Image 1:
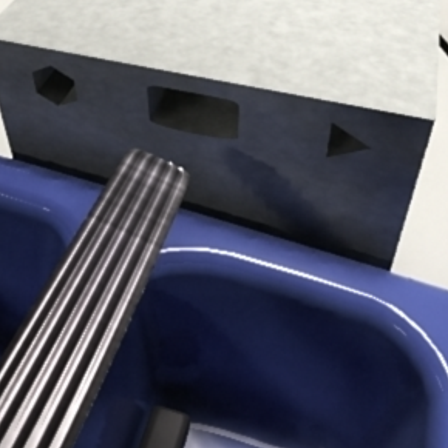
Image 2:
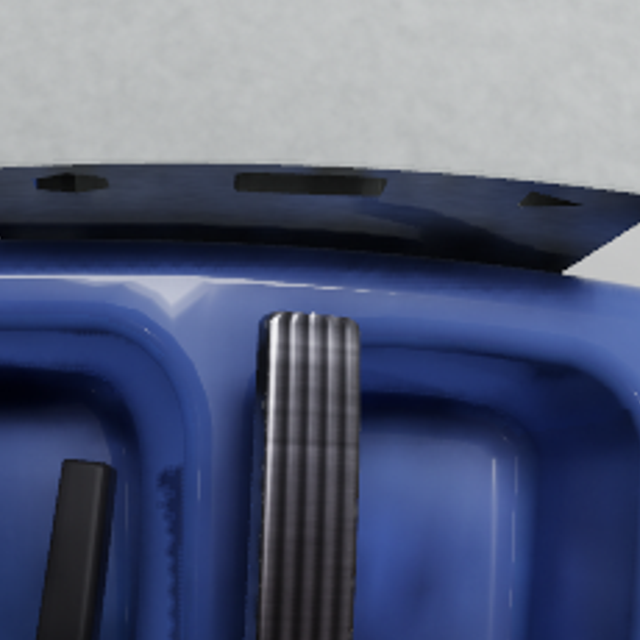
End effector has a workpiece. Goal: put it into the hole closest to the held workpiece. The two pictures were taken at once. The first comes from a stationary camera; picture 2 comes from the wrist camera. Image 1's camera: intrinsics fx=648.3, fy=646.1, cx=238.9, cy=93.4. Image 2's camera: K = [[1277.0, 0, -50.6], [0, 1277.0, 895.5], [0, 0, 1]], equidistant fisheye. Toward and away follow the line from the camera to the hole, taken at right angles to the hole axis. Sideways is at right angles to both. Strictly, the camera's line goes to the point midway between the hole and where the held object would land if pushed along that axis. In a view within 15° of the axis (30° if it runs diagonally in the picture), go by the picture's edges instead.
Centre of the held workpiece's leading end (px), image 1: (159, 166)
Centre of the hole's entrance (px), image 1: (192, 113)
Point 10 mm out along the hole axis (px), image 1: (175, 148)
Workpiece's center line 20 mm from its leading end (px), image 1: (109, 261)
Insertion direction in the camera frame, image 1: [0.25, -0.61, 0.75]
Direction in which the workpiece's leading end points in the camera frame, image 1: [0.28, -0.61, 0.74]
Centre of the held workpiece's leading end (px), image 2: (309, 315)
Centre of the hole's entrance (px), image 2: (310, 184)
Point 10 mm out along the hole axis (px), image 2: (312, 263)
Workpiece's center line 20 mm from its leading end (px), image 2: (305, 480)
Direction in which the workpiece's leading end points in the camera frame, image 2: [0.00, -0.95, -0.33]
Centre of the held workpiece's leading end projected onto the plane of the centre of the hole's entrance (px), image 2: (306, 180)
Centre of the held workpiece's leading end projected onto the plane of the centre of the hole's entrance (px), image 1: (189, 105)

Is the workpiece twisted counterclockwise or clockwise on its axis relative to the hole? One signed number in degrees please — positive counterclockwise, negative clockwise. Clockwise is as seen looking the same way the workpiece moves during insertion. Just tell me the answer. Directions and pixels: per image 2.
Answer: -19.1

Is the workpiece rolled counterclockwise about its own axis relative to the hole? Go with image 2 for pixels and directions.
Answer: No

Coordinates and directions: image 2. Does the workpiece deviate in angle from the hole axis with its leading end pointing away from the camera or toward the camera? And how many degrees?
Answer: 0.8° toward

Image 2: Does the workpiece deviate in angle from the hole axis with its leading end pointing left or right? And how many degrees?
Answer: 1.4° right

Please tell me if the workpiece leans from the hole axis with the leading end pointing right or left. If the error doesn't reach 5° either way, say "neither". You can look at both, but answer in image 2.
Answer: neither

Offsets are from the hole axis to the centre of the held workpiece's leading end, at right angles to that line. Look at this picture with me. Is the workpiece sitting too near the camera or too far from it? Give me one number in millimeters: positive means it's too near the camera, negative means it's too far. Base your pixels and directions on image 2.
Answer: +2.0 mm

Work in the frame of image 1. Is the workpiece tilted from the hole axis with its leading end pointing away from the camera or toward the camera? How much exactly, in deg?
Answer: 1.3° toward
